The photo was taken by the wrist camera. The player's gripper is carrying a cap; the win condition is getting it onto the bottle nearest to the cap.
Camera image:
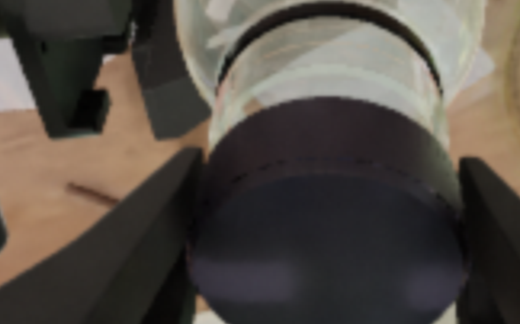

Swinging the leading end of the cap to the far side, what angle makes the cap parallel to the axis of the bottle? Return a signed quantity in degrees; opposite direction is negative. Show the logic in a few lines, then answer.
If it were straight, the cap would be seen about 44° from end-on
It's seen about 44° from end-on
Its tail end leans 44 - 44 = 0°
=> 0
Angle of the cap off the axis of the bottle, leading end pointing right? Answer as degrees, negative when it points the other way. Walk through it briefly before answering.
Leading end at (329,199)
10 mm back along its center line: (328,251)
If it were straight, that would be at (328,251)
The difference has a component of 0.7 px left
At about 7.24 px/mm, that's 0.7 / 7.24 = 0.1 mm
Its tail end leans asin(0.1 / 10) = 1° that way, so its leading end points right
=> +1
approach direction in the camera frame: [0.01, -0.54, 0.84]
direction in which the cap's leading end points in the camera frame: [0.02, -0.54, 0.84]
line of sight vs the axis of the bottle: 41 degrees
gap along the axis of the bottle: 6.2 mm
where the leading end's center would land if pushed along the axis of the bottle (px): (329,171)
